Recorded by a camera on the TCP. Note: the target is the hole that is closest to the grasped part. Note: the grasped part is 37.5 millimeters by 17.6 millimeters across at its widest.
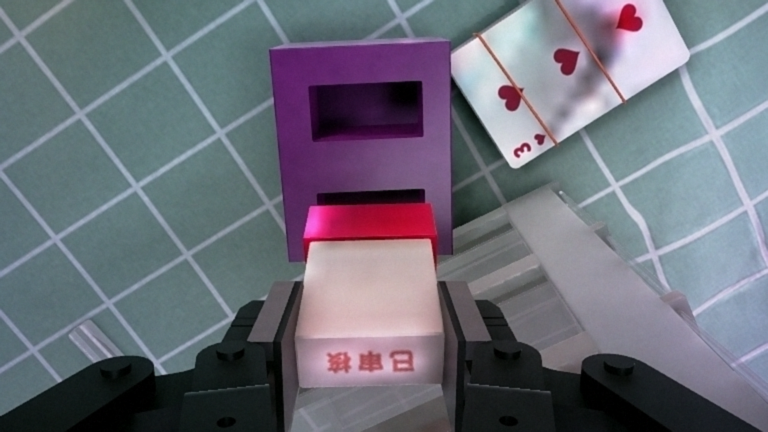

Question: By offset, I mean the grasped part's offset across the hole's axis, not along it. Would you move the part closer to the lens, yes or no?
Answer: No
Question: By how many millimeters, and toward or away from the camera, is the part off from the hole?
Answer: 7.2 mm toward the camera.
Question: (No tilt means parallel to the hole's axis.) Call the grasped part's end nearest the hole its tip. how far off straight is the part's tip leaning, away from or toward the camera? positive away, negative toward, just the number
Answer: -9°
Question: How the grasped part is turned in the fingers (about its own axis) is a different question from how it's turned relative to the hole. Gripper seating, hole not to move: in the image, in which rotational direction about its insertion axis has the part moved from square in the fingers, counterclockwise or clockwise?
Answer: Counterclockwise
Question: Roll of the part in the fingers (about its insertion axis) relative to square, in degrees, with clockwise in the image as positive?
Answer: -2°
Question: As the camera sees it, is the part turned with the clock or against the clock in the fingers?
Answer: against
